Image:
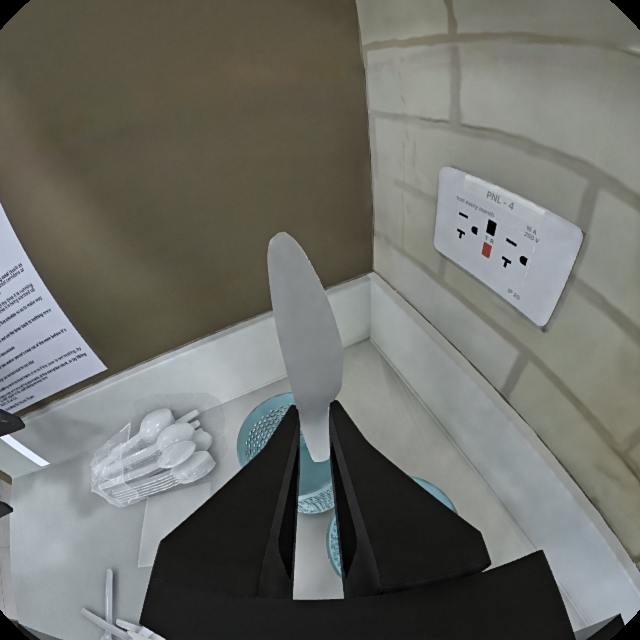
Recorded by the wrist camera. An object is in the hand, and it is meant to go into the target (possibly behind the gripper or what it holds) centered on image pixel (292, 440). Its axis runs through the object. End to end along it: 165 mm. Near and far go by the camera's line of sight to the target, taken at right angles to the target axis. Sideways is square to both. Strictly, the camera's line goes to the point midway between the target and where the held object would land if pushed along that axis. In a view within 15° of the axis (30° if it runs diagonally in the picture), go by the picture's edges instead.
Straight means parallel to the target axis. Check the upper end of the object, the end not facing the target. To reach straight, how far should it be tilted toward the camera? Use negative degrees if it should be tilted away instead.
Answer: -8.2°
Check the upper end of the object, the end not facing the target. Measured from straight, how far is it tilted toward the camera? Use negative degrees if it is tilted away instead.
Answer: 8.2°
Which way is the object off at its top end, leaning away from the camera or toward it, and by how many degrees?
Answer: Toward the camera, 8.2°
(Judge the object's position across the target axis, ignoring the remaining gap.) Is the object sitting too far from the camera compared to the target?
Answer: No
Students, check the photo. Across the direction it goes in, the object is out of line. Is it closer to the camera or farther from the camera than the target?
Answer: Closer
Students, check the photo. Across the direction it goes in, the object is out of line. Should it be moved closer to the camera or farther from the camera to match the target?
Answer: Farther
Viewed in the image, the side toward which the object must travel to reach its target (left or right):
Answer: Left
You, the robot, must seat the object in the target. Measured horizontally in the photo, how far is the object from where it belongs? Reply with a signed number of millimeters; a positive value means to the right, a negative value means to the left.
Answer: +13.0 mm
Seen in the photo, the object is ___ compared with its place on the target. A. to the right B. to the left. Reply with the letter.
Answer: A
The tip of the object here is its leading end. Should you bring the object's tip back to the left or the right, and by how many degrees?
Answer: The right, 1.9°
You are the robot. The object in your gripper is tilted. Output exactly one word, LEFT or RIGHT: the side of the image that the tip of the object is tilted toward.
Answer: LEFT
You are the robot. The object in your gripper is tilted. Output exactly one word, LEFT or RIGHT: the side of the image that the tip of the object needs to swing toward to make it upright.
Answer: RIGHT
